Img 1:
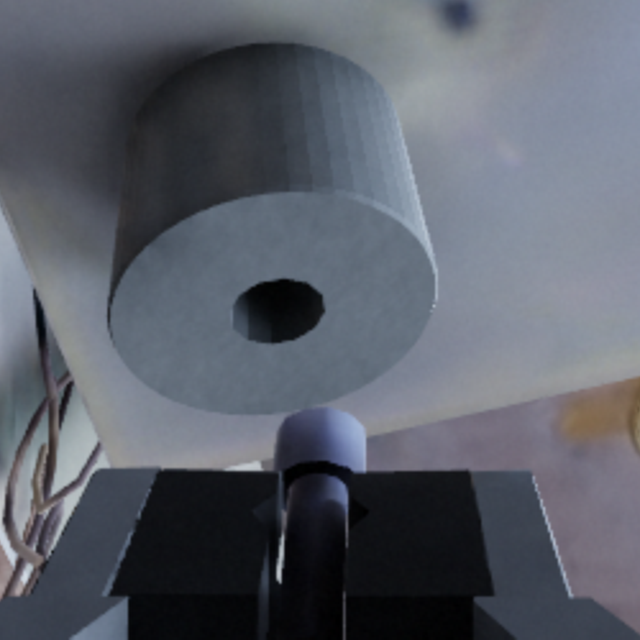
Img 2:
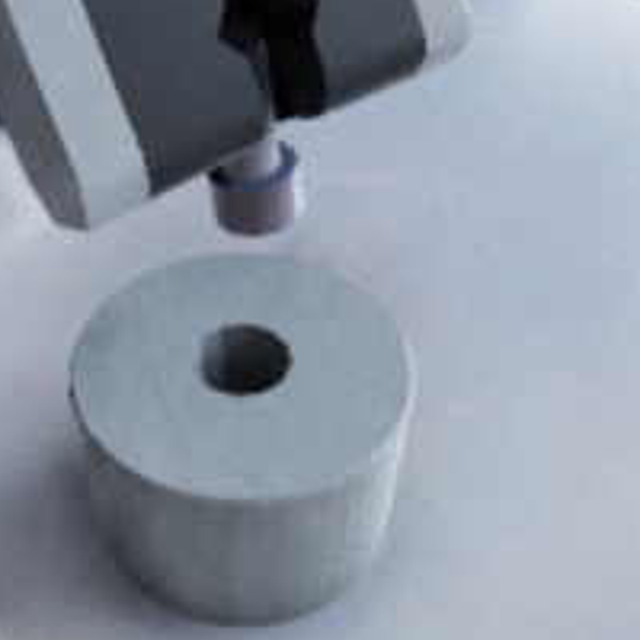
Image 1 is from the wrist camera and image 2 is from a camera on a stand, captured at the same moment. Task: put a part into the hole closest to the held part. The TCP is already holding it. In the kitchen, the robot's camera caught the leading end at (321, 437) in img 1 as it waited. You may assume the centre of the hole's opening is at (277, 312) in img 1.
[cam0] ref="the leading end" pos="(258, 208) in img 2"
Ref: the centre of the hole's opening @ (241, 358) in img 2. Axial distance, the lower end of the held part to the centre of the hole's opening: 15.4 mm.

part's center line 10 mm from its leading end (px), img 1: (314, 556)
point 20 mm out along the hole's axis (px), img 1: (291, 510)
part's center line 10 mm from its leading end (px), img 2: (243, 112)
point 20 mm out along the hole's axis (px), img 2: (244, 186)
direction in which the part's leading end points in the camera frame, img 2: [0.02, 0.67, 0.74]
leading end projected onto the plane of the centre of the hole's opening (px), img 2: (254, 333)
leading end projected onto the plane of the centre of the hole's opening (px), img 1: (306, 293)
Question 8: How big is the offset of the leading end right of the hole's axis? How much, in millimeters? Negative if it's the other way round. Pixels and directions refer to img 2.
1
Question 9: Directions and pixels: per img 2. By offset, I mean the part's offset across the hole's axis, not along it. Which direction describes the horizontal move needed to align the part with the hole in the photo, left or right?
Left
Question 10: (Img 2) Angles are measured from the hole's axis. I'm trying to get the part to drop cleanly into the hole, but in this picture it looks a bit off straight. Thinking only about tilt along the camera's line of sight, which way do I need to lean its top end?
Away from the camera
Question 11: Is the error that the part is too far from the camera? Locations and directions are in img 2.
Yes
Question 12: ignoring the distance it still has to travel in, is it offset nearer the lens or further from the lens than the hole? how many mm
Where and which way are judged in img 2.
further from the lens, 4 mm
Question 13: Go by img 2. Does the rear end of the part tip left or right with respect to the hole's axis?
left
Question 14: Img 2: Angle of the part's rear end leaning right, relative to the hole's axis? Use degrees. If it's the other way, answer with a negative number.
-8.9
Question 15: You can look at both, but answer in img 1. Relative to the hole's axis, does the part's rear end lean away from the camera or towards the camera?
towards
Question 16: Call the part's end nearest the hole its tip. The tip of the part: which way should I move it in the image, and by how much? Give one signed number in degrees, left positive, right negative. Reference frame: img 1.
8.8°
